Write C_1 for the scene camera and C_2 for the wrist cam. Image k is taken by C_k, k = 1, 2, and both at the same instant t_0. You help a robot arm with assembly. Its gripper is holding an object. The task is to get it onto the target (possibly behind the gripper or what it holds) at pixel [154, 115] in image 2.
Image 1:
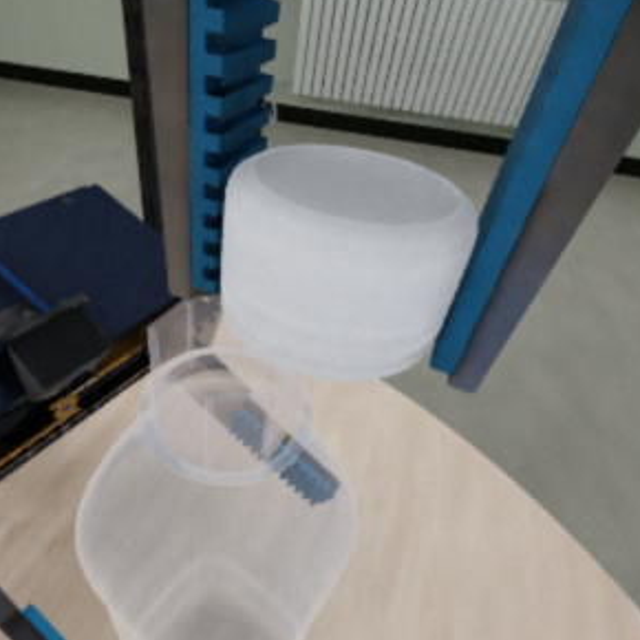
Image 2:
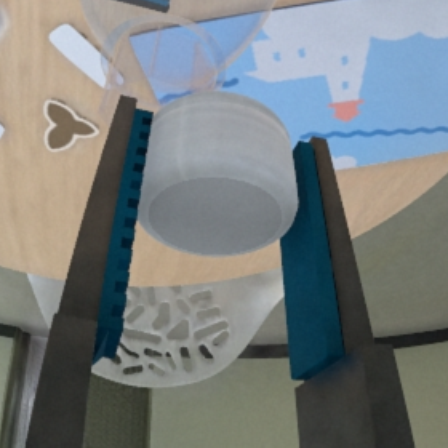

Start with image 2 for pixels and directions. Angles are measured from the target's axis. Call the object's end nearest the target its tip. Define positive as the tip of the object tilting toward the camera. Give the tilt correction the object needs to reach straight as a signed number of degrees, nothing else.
4.9
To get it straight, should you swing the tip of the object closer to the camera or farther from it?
closer
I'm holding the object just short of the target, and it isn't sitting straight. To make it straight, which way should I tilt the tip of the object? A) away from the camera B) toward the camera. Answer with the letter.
B
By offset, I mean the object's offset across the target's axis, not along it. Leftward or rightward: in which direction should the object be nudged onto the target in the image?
Leftward
